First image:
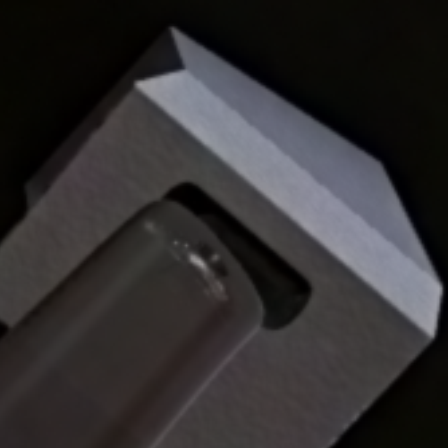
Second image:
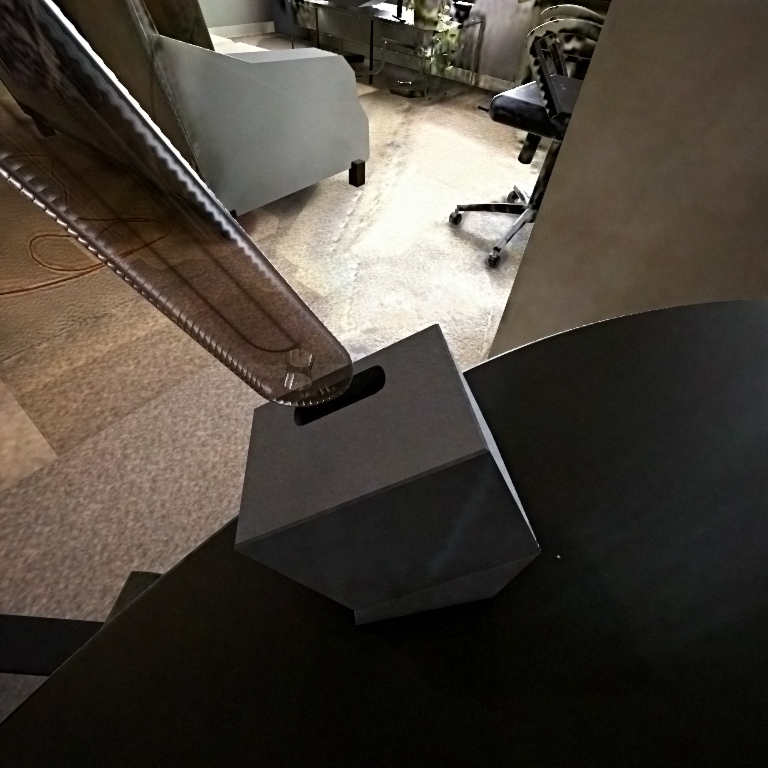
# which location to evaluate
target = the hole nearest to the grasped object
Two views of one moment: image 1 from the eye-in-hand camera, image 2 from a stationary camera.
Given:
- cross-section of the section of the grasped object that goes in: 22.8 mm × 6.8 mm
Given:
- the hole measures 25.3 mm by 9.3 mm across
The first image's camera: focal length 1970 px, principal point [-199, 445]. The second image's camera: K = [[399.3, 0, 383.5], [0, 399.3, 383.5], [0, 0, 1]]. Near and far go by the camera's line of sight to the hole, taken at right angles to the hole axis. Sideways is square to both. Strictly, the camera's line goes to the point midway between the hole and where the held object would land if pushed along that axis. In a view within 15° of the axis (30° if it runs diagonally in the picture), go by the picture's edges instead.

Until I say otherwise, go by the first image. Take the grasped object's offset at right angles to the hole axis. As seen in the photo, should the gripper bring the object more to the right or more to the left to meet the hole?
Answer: It should bring it more to the right.

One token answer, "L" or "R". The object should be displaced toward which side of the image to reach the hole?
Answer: R

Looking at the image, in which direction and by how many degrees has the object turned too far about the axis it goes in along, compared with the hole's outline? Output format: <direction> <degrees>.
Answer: clockwise 9

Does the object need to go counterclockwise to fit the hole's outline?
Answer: Yes

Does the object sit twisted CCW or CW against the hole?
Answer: It sits twisted 9° CW.

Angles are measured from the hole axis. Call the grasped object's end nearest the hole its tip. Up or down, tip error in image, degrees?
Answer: Up 5°

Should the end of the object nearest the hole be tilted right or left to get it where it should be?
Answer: left
